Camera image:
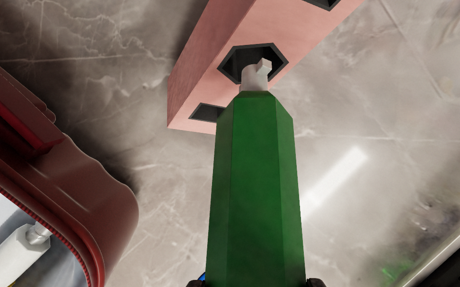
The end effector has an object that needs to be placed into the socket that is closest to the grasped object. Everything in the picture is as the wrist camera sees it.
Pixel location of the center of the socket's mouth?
[252, 65]
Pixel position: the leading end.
[254, 73]
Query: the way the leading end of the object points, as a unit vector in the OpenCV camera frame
[0.02, -0.85, 0.52]
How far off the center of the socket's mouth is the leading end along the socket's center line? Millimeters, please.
12.1 mm
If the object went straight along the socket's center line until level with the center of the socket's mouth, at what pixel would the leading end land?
[251, 52]
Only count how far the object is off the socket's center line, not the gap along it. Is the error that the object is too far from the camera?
No
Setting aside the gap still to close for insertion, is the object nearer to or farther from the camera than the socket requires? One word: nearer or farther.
nearer
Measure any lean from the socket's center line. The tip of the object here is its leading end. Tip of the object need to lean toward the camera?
Yes
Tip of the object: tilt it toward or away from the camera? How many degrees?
Toward, 9.3°
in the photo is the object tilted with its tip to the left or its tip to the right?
right
